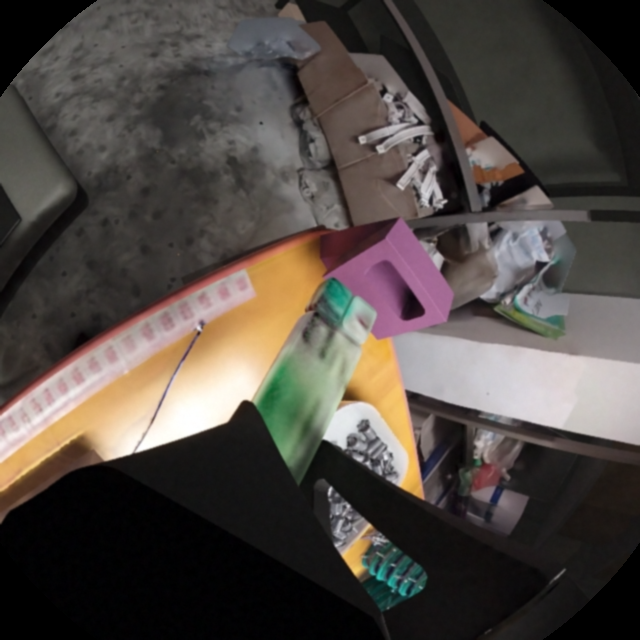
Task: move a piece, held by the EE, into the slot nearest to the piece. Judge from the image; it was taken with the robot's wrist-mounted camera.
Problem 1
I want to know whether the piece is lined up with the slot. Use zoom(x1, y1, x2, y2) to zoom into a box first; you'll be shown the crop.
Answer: zoom(200, 180, 490, 470)
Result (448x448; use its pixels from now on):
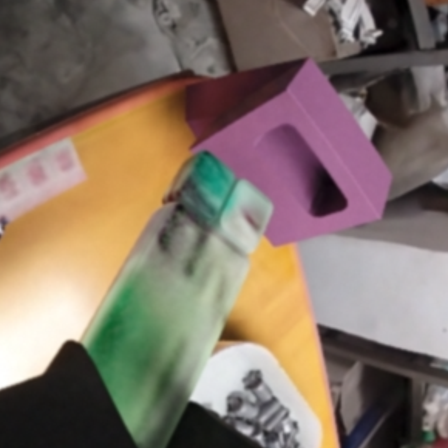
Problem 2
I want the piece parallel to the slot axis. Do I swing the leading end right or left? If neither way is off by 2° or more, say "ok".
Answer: right
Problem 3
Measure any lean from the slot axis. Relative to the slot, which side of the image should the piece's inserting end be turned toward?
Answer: Right
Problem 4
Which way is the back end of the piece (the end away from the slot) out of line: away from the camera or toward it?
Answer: Away from the camera
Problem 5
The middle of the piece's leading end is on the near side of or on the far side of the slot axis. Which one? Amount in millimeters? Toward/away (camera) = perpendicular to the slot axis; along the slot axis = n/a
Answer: far side, 5 mm
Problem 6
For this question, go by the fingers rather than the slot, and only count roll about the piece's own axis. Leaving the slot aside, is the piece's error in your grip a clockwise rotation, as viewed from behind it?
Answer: Yes
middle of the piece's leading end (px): [233, 179]
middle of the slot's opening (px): [302, 174]
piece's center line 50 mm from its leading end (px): [146, 351]
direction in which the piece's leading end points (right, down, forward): [0.43, -0.79, 0.45]
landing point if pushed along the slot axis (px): [249, 157]
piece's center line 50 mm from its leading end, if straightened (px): [124, 331]
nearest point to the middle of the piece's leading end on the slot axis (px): [289, 198]
